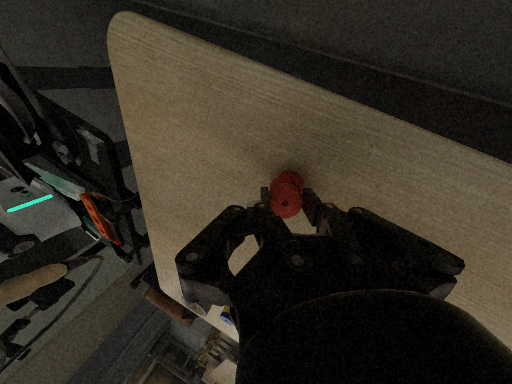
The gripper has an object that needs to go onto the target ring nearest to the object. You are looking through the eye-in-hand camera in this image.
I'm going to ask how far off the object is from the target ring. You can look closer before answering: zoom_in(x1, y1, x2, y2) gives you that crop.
zoom_in(230, 140, 330, 240)
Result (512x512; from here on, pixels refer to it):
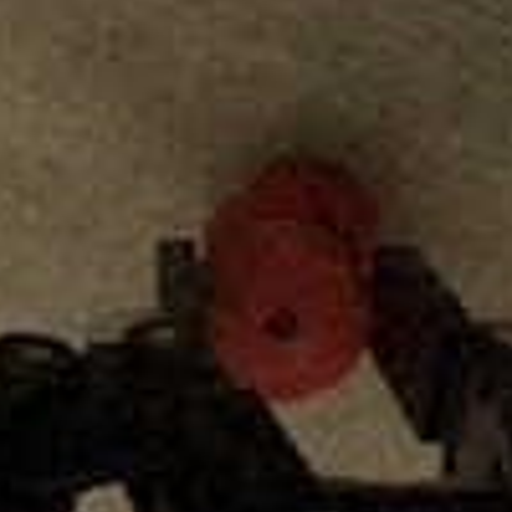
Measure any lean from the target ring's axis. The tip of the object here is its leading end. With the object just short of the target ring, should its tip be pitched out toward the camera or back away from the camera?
Out toward the camera
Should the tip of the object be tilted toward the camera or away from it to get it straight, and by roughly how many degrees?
Toward the camera, 22°
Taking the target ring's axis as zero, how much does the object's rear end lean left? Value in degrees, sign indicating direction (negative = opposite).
-18
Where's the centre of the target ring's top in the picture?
(279, 261)
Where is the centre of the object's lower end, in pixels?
(272, 304)
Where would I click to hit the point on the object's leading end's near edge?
(300, 222)
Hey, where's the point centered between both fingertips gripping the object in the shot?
(277, 283)
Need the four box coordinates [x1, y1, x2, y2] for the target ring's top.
[202, 188, 363, 328]
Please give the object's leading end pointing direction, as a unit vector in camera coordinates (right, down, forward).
[-0.03, -0.34, 0.94]
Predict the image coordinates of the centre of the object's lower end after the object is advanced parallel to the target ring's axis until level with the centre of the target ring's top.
(293, 259)
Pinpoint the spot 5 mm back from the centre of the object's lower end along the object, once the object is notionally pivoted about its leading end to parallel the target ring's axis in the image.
(266, 317)
